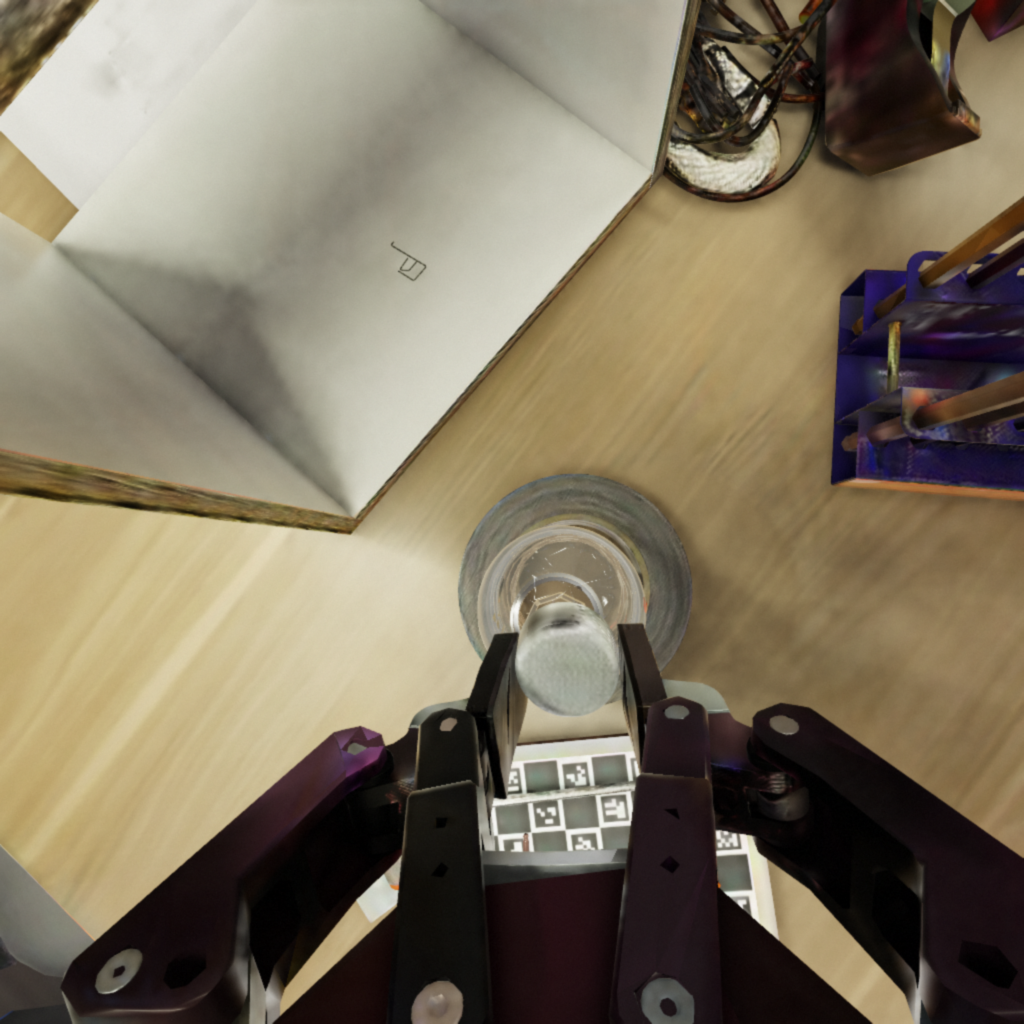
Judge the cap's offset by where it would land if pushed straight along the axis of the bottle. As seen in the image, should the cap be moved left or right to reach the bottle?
Left

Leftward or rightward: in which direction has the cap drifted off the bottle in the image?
Rightward

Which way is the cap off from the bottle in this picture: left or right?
right

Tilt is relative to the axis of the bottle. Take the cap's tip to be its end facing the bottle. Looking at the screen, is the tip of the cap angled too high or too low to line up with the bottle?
Too high

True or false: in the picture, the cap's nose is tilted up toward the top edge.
True

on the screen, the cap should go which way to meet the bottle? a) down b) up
b

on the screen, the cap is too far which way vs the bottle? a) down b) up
a

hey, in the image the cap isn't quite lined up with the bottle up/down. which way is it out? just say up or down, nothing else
down
